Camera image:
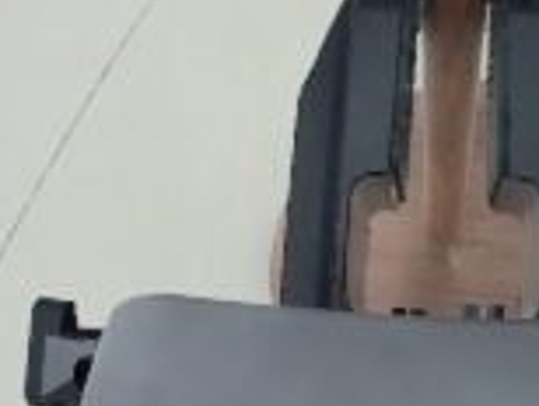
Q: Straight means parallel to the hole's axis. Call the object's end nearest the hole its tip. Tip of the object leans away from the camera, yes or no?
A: Yes

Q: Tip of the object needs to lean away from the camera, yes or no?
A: No

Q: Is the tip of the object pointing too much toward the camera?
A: No

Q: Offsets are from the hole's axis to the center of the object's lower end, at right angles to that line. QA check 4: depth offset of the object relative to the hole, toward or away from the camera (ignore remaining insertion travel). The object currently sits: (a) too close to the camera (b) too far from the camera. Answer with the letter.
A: b

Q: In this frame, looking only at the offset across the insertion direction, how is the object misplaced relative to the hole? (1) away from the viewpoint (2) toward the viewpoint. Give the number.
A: 1

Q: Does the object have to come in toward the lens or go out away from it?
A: in

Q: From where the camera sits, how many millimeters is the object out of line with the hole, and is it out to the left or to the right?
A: 4.7 mm, to the left

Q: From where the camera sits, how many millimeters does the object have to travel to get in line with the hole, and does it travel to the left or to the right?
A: 4.7 mm, to the right

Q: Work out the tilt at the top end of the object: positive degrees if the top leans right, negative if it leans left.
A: +6.8°

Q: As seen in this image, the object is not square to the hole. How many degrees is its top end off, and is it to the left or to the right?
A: 6.8 degrees, to the right

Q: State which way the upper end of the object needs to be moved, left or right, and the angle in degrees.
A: Left, 6.8 degrees
